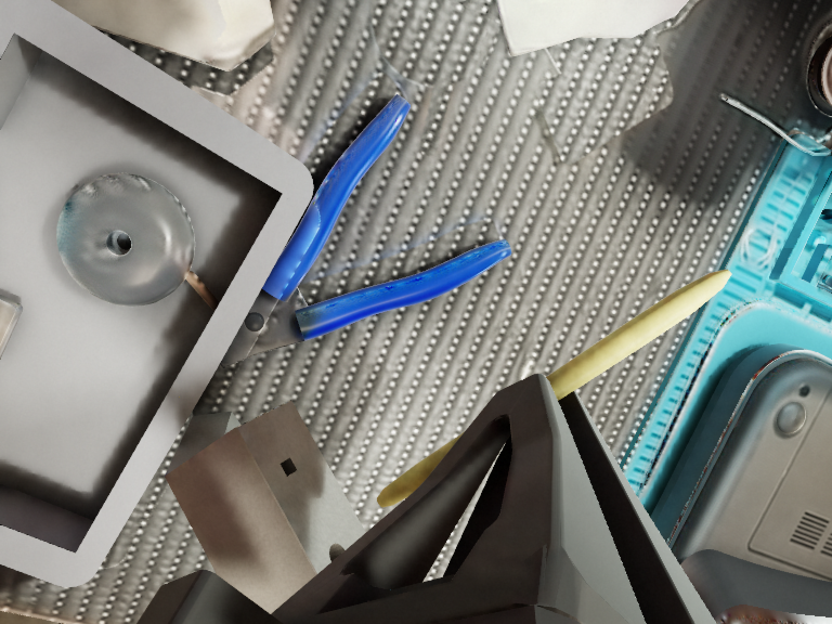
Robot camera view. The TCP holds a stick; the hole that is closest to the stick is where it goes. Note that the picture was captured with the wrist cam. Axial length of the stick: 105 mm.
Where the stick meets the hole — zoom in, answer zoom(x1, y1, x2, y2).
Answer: zoom(290, 420, 480, 610)
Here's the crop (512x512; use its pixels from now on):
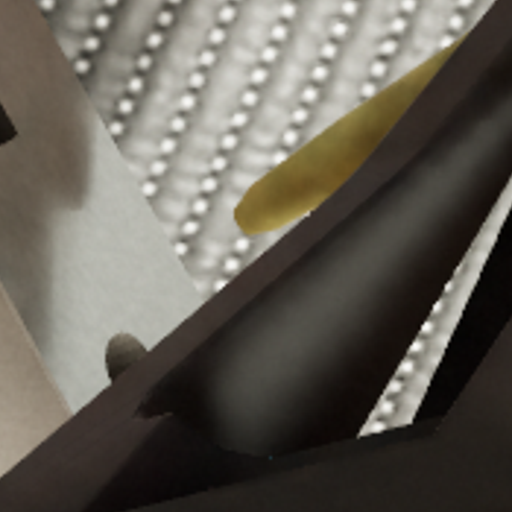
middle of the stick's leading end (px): (243, 220)
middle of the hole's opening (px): (129, 367)
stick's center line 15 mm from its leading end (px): (351, 149)
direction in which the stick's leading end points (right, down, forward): [-0.73, 0.58, 0.35]
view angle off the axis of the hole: 41 degrees
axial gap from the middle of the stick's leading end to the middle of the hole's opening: 24.4 mm
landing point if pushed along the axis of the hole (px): (97, 286)
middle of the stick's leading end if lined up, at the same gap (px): (280, 307)

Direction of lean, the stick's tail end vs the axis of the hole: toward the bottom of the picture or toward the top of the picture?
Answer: up

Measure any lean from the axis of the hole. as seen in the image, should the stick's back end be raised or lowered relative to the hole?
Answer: it should be lowered.

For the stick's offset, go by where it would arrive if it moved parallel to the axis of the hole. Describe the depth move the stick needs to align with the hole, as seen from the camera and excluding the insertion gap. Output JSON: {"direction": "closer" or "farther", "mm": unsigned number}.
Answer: {"direction": "farther", "mm": 0.8}

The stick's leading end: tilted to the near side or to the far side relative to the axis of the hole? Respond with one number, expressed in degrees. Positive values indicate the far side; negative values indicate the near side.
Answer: -10

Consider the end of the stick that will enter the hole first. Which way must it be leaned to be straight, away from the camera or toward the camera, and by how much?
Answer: Away from the camera, 10°

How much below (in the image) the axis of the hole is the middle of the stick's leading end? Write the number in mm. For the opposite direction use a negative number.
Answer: -9.1

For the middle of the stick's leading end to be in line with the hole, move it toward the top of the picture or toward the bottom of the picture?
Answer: down
